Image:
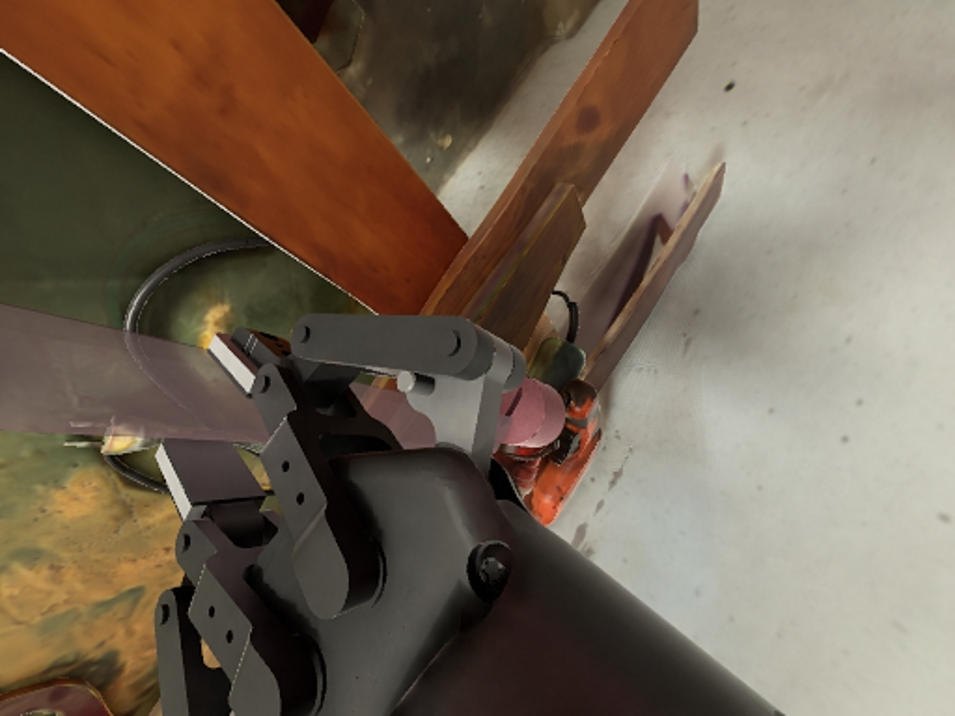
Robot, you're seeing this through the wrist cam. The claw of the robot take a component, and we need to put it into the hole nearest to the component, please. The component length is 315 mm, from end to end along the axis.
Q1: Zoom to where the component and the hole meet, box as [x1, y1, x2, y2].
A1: [370, 320, 560, 510]
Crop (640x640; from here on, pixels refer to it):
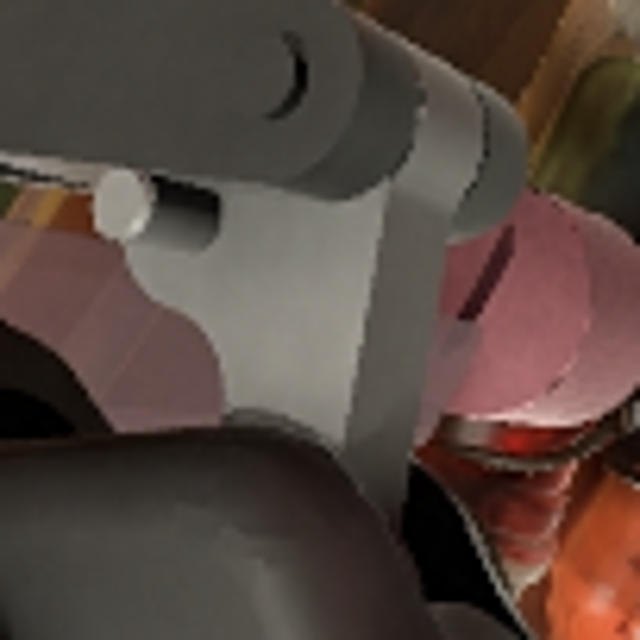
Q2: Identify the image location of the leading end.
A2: (453, 387)
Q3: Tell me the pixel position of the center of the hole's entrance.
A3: (480, 295)
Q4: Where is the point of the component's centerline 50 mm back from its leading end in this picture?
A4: (343, 373)
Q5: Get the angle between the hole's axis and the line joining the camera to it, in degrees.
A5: 28.8°
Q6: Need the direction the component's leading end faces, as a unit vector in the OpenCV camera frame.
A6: [0.54, 0.23, 0.81]
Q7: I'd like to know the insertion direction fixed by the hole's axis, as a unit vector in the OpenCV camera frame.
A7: [0.54, 0.23, 0.81]
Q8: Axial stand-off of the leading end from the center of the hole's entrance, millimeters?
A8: Unclear from this far: roughly 0 to 12 mm. A closer look would help.
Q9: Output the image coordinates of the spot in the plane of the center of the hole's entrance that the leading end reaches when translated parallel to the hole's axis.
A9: (454, 388)
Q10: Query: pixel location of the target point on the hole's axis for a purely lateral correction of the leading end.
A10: (478, 294)
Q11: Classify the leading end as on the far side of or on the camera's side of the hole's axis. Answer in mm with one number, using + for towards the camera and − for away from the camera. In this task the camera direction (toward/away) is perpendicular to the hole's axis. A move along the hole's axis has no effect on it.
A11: -3
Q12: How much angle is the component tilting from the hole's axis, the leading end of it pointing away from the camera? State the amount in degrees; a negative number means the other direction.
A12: 0.5
